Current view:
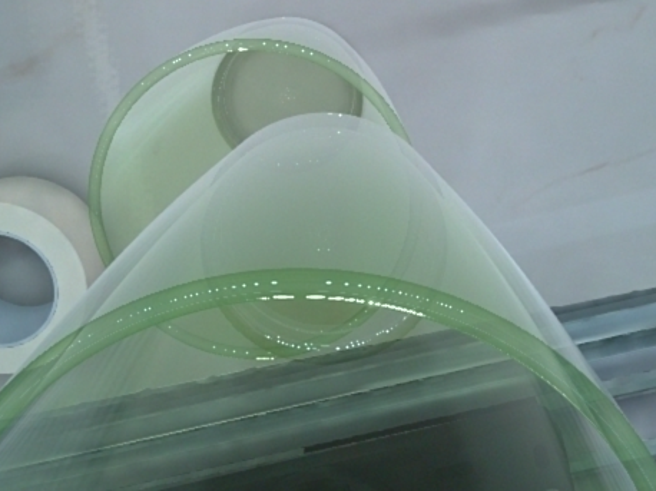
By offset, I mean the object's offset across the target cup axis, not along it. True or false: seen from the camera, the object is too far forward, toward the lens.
False
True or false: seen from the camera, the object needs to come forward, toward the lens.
True
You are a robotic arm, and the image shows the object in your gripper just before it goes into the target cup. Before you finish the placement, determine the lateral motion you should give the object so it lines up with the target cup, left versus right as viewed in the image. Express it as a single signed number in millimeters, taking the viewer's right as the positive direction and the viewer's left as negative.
-18.2 mm
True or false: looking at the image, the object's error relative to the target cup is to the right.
True
